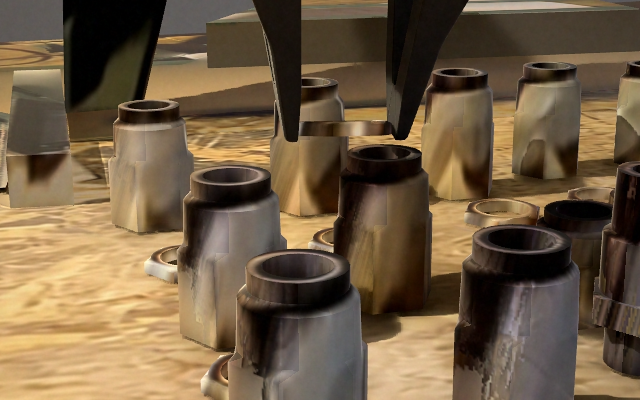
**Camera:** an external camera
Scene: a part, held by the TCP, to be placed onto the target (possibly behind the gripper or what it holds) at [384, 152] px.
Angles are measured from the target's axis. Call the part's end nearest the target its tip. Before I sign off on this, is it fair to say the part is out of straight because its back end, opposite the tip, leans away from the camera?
Yes
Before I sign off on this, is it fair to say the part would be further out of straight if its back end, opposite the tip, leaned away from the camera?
Yes
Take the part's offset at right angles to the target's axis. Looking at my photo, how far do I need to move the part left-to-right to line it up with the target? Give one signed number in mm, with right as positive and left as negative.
+11.3 mm
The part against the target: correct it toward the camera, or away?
toward the camera
